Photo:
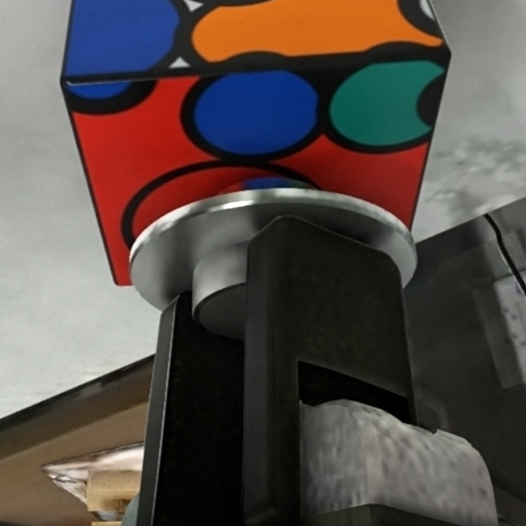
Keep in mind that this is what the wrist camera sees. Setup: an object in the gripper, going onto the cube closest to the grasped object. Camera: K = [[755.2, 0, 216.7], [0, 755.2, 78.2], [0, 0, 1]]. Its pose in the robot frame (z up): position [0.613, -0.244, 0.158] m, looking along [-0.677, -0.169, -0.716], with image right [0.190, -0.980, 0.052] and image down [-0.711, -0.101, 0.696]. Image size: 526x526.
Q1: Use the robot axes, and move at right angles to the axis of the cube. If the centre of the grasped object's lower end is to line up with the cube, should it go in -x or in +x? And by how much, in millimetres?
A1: +x, 0.5 mm

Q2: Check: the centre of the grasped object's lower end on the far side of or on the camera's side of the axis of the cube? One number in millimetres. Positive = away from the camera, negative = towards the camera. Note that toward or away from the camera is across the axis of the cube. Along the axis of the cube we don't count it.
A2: 0.9

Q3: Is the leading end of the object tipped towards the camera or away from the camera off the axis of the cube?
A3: Towards

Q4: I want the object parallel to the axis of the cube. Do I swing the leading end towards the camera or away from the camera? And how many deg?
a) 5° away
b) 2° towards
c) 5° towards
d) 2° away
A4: a

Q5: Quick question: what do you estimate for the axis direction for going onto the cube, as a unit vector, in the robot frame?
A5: [0.00, 0.00, -1.00]

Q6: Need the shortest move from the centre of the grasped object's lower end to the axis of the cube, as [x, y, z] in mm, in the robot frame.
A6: [0.5, 1.4, 0.0]

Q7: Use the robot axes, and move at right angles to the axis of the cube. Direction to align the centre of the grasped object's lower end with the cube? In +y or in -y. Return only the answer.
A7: +y

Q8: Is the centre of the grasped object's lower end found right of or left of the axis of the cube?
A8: Right

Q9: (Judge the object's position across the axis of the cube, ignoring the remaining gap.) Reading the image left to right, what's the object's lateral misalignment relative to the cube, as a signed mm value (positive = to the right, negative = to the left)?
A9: +1.2 mm

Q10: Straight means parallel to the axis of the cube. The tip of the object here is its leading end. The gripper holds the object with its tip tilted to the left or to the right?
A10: The tip is tilted to the right.

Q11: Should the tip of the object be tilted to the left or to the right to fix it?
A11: The tip should be tilted to the left.

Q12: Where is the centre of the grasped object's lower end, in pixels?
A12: (268, 209)

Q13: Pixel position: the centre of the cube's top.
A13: (258, 190)

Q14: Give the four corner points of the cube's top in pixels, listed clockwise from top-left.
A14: (56, 81), (456, 53), (405, 269), (113, 290)

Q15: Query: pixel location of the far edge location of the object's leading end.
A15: (271, 238)

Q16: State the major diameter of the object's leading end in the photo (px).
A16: 121 px

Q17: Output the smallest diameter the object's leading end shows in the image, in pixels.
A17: 62 px

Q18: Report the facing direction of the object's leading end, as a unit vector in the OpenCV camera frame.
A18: [-0.01, -0.76, 0.65]

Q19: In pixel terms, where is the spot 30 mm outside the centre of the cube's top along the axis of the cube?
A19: (278, 363)

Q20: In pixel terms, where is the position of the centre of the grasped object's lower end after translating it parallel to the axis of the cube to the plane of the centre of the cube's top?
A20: (265, 192)
